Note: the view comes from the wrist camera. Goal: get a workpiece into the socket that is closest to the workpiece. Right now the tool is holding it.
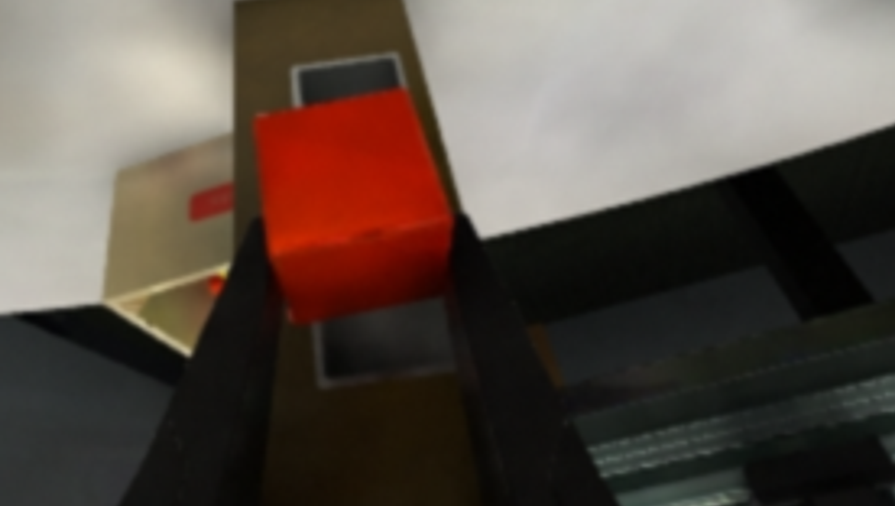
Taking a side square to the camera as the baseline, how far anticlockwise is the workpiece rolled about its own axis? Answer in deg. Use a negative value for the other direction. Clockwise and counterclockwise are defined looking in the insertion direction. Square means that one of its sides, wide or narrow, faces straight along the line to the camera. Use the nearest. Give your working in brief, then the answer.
Across its leading end, its midline runs from (282, 257) to (426, 228)
Square to the camera, that would run from (282, 252) to (427, 234)
So it's rolled about 5° anticlockwise
=> 5

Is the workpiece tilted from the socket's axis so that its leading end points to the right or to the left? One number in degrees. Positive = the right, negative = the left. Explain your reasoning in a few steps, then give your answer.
Leading end at (354, 243)
20 mm back along its center line: (347, 189)
If it were straight, that would be at (347, 190)
The difference has a component of 0.1 px to the right
At about 5.57 px/mm, that's 0.1 / 5.57 = 0.0 mm
Its back end leans asin(0.0 / 20) = 0° that way
=> 0

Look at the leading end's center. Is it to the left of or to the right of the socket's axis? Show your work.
Leading end at (354, 243), socket at (384, 302)
Gap along the axis ≈ 30.7 mm
Pushed straight in, it lands at (362, 305)
Its miss has a component of 22.0 px to the left
Scale that way ≈ 4.26 px/mm
Offset = 22.0 / 4.26 = 5.2 mm
=> Left

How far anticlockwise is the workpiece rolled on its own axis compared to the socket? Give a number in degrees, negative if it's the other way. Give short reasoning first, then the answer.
Across its leading end, its midline runs from (282, 257) to (426, 228)
Matched to the socket, that would run from (282, 252) to (427, 233)
So it's rolled about 4° anticlockwise
=> 4

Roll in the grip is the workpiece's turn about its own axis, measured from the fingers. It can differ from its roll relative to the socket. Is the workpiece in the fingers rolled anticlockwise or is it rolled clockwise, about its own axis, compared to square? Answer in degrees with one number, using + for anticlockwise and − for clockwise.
11

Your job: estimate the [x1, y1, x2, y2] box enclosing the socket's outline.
[313, 234, 467, 379]
